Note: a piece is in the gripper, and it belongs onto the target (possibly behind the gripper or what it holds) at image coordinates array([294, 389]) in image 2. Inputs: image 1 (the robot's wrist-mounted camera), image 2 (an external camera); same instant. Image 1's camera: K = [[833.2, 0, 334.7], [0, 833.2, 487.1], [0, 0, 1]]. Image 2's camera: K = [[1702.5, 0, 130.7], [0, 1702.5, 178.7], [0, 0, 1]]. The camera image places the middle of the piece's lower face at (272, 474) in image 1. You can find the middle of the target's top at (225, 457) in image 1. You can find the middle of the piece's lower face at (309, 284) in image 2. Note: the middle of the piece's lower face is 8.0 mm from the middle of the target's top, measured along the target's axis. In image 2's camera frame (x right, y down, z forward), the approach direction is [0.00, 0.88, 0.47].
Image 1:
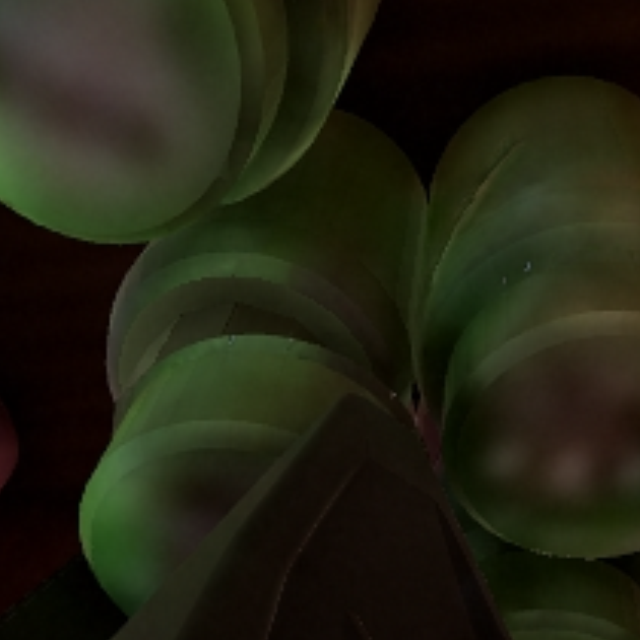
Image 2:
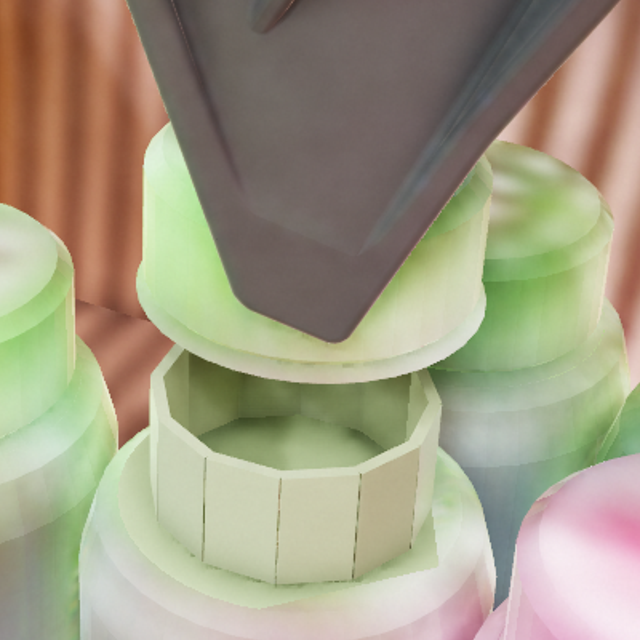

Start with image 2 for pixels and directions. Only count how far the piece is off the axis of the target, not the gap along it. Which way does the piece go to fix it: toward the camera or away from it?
Toward the camera, 9.2 mm.

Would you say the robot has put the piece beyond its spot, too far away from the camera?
Yes

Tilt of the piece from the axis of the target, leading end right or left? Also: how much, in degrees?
0°
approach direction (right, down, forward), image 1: [0.13, -0.63, 0.77]
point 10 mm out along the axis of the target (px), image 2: (298, 312)
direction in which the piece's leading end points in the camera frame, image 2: [0.00, 0.88, 0.47]
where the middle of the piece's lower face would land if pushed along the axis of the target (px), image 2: (306, 344)
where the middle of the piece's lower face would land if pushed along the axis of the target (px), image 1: (283, 437)
